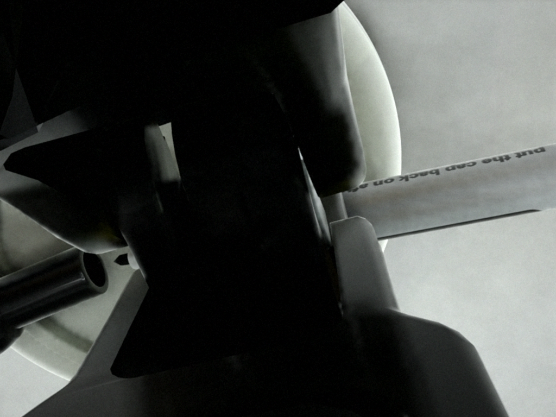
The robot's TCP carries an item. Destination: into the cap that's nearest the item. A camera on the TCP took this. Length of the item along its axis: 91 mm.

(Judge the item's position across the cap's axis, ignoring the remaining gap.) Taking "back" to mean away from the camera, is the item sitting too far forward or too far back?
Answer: too far forward

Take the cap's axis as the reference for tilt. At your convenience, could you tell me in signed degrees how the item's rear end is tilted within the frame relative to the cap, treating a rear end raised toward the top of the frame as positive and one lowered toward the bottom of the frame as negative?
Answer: -10°

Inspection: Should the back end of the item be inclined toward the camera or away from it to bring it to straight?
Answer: The back end should be inclined 6° away from the camera.

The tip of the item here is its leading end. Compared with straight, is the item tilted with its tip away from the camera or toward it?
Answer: It's tilted with its tip away from the camera.

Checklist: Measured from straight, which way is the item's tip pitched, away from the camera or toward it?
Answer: The tip is pitched 6° away from the camera.
